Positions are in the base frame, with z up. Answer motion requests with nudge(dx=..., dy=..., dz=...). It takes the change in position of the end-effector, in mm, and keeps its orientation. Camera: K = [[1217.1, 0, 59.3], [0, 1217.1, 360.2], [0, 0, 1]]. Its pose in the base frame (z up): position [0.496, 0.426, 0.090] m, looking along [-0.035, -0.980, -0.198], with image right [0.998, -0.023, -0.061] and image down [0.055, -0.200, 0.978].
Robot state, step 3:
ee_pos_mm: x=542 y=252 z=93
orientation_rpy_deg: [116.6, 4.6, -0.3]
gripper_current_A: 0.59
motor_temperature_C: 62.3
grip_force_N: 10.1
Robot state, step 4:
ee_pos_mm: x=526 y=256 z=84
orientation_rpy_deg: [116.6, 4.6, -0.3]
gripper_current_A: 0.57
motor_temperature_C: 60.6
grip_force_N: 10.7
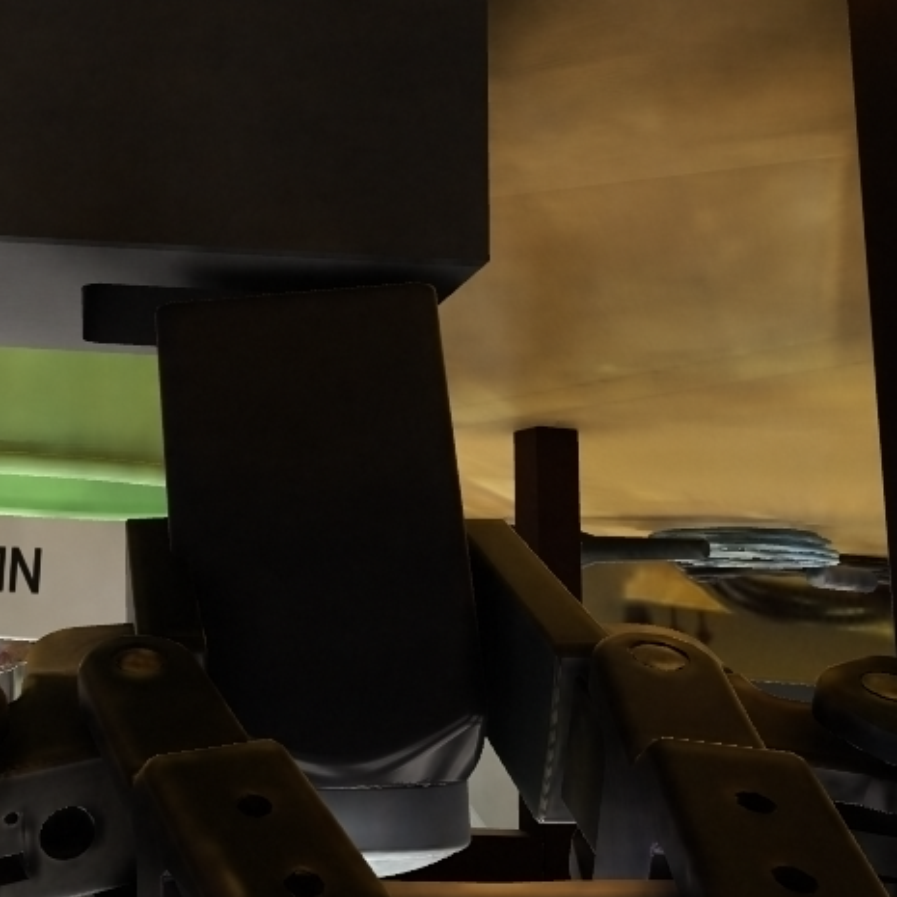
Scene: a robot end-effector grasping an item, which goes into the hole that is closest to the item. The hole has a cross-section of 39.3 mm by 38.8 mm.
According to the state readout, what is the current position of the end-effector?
x=526 y=256 z=84
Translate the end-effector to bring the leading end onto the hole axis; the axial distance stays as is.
nudge(dx=-11, dy=-16, dz=0)
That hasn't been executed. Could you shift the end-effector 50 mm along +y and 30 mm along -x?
nudge(dx=-30, dy=50, dz=0)
